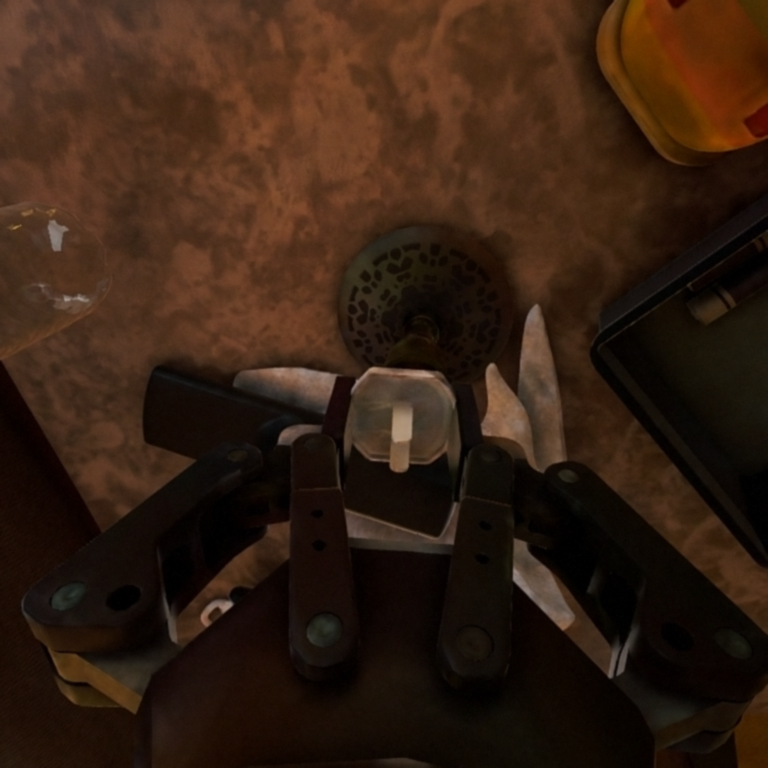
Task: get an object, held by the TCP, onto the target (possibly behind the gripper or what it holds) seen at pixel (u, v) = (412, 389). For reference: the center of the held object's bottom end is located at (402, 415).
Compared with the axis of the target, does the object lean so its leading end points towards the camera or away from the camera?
towards
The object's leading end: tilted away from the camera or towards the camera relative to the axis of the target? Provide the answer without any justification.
towards
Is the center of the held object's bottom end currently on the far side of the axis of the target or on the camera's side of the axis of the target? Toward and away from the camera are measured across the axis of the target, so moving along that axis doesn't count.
camera's side
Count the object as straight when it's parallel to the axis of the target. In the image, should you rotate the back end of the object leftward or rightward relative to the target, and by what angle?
Leftward, 5°
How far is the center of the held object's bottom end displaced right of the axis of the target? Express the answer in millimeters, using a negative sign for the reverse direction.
-2.3
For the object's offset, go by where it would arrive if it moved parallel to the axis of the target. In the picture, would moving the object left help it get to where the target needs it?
No
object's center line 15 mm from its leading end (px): (400, 447)
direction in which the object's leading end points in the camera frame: [0.06, -0.63, 0.77]
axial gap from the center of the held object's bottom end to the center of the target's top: 31.1 mm
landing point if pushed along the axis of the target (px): (409, 374)
